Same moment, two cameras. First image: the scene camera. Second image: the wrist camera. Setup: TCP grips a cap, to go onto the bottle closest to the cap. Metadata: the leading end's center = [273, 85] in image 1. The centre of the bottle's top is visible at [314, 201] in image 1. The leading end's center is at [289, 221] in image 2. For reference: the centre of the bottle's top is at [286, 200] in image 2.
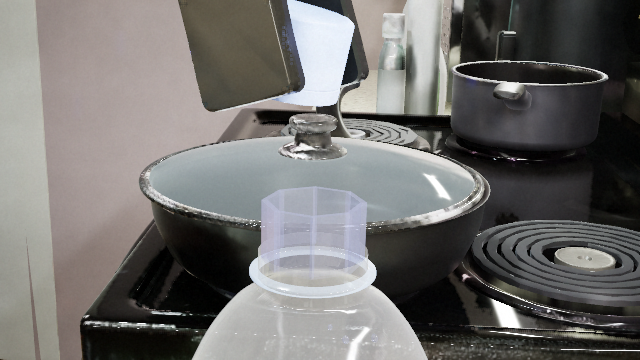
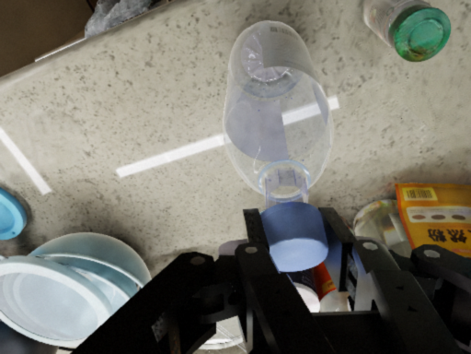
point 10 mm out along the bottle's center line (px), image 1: [314, 160]
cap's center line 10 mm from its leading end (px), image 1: [283, 43]
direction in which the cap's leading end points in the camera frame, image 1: [-0.24, 0.93, 0.30]
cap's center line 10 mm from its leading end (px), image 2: [292, 239]
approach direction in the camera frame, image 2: [0.03, -0.59, 0.81]
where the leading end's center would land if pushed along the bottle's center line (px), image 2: [284, 186]
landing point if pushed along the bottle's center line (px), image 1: [272, 197]
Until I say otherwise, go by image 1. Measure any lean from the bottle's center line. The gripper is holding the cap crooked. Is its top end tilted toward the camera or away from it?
toward
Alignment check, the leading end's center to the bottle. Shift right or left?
right
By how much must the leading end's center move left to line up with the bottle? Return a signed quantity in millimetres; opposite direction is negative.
-9.8
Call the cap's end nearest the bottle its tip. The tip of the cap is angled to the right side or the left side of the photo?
It is angled to the left side.
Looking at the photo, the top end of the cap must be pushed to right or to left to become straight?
left
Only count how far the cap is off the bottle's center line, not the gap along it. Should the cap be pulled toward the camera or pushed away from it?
pulled
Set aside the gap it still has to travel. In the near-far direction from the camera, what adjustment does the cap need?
Move it nearer the camera.
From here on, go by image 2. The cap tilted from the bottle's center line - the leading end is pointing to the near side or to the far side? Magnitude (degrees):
13 degrees to the near side
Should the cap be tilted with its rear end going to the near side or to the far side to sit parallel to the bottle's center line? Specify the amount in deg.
13 degrees to the near side
